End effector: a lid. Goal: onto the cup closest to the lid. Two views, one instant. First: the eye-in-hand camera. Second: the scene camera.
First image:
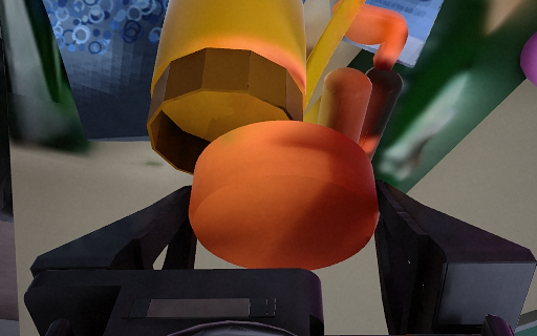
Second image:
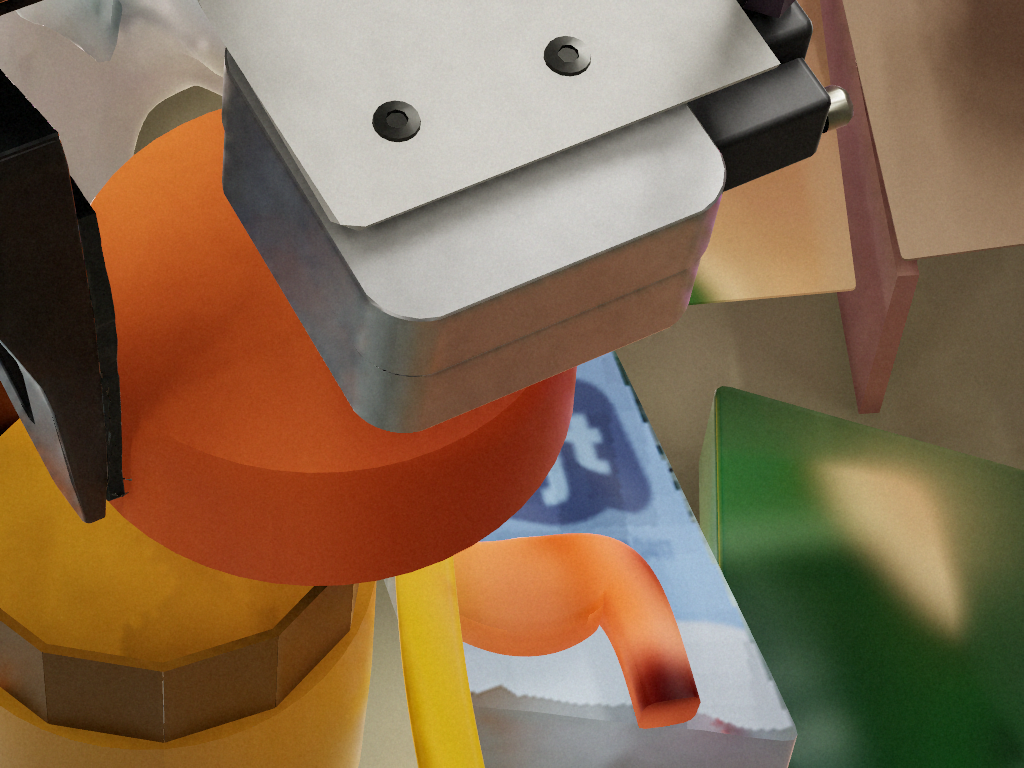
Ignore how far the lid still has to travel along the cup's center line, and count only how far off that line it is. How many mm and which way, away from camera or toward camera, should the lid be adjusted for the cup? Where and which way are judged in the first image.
3.1 mm toward the camera.

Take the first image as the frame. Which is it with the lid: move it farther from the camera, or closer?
Move it closer to the camera, 3.1 mm.

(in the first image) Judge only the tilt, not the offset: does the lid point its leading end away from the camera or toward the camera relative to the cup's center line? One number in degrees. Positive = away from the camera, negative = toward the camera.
5

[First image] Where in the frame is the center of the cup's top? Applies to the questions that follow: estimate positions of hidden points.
[225, 141]

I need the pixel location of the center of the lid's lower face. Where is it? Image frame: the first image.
[283, 180]

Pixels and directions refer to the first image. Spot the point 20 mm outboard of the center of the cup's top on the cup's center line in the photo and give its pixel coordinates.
[221, 183]

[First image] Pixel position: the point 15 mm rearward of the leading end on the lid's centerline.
[283, 212]

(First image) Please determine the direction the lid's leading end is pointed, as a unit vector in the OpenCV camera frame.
[0.02, -0.78, 0.63]

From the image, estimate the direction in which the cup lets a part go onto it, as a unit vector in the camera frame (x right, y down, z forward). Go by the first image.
[0.03, -0.83, 0.56]

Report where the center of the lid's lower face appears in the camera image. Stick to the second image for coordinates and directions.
[319, 382]

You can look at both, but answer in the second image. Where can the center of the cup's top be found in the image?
[148, 473]

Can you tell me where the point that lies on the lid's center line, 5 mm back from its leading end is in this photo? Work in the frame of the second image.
[319, 360]

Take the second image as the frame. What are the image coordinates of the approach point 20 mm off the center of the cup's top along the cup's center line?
[145, 394]

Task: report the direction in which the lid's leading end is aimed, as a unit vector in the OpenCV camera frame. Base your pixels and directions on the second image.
[-0.04, 0.62, 0.78]

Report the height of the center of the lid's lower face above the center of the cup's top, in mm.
15.2

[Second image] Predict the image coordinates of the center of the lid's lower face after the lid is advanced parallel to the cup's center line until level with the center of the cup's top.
[316, 442]

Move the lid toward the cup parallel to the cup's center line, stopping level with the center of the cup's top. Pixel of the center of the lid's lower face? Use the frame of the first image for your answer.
[283, 149]

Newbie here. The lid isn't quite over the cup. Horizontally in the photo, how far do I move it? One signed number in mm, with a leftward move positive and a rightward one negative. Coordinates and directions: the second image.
+23.7 mm

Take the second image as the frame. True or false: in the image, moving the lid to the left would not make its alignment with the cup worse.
True
